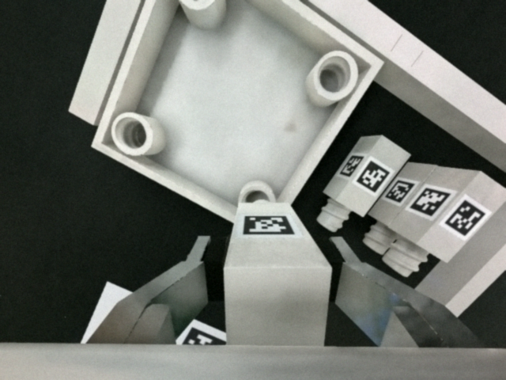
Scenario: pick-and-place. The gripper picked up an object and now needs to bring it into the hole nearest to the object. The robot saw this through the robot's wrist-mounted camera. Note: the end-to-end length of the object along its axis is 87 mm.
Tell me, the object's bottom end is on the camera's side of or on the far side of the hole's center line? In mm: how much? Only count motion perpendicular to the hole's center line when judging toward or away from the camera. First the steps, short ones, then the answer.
Leading end at x=261, y=212, hole at x=256, y=203
Gap along the axis ≈ 18.8 mm
Pushed straight in, it lands at x=260, y=204
Its miss has a component of 1.5 px away from the camera
Scale that way ≈ 1.14 px/mm
Offset = 1.5 / 1.14 = 1.3 mm
Answer: 1.3 mm to the far side

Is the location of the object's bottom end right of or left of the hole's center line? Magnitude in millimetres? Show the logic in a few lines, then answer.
Leading end at x=261, y=212, hole at x=256, y=203
Gap along the axis ≈ 18.8 mm
Pushed straight in, it lands at x=260, y=204
Its miss has a component of 4.3 px right
Scale that way ≈ 1.19 px/mm
Offset = 4.3 / 1.19 = 3.6 mm
Answer: 3.6 mm right

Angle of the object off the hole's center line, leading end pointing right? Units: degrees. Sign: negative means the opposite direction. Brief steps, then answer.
Leading end at x=261, y=212
50 mm back along its center line: x=266, y=246
If it were straight, that would be at x=265, y=247
The difference has a component of 1.1 px right
At about 2.07 px/mm, that's 1.1 / 2.07 = 0.5 mm
Its back end leans asin(0.5 / 50) = 1° that way, so its leading end points left
Answer: -1
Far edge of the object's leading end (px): x=262, y=224
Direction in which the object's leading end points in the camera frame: [-0.01, -0.22, 0.98]
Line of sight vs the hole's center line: 17°
